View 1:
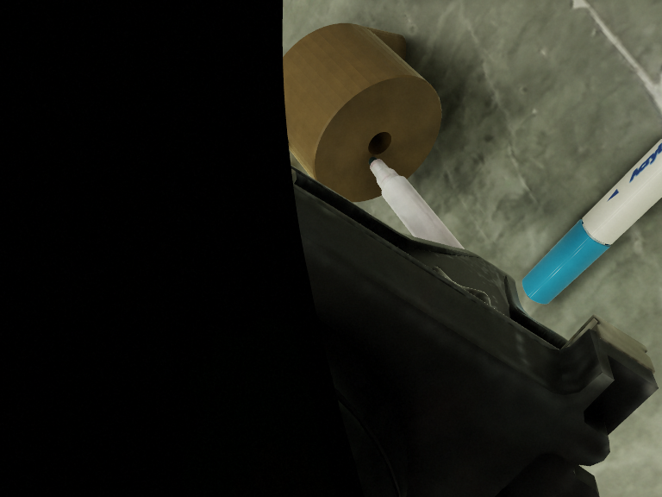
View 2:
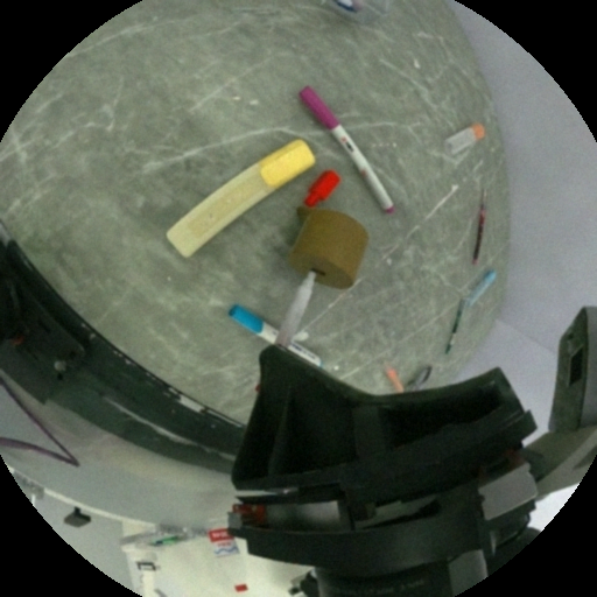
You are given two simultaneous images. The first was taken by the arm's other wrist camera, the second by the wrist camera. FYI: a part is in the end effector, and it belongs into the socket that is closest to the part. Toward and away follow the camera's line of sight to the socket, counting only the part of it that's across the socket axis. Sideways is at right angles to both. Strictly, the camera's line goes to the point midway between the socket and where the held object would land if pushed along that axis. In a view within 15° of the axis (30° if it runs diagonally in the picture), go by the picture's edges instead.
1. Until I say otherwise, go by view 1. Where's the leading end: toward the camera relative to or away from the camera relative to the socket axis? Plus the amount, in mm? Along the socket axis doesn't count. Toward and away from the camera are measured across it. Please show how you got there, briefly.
View 1: leading end at (371, 158), socket at (379, 143)
View 2: leading end at (314, 268), socket at (320, 272)
Let g be the gap along the axis, d the offset away from view 1's camera, and s the offset to the right in view 1
s ≈ -5.4 mm
In view 1 it looks 1.6 mm out along the axis: 0.76 g + 0.65 d + 0.01 s = 1.6
In view 2 it looks -4.4 mm across the axis (right is positive): -0.88 d + 0.48 s = -4.4
Solving: g = 0.4 mm, d = 2.1 mm
Answer: 2.1 mm away
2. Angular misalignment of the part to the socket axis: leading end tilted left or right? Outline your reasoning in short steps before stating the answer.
Leading end at (371, 158)
30 mm back along its center line: (416, 215)
If it were straight, that would be at (421, 214)
The difference has a component of 4.1 px left
At about 3.33 px/mm, that's 4.1 / 3.33 = 1.2 mm
Its tail end leans asin(1.2 / 30) = 2° that way, so its leading end points right
Answer: Right
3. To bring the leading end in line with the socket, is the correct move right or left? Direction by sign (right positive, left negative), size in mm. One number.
+5.4
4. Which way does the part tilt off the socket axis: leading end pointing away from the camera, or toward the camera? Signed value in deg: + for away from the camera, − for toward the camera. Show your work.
Leading end at (371, 158)
30 mm back along its center line: (416, 215)
If it were straight, that would be at (421, 214)
The difference has a component of 2.1 px toward the camera
At about 1.88 px/mm, that's 2.1 / 1.88 = 1.1 mm
Its tail end leans asin(1.1 / 30) = 2° that way, so its leading end points away from the camera
Answer: +2
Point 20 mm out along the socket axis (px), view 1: (413, 179)
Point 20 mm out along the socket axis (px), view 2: (308, 298)
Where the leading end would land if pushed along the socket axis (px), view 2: (314, 268)
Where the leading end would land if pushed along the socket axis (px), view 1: (370, 157)
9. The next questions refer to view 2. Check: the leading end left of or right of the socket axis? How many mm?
4.5 mm left
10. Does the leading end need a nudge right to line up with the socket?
Yes
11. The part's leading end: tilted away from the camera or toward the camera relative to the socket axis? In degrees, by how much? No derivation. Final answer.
3° away
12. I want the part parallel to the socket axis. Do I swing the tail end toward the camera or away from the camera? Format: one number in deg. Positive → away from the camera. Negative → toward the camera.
+3
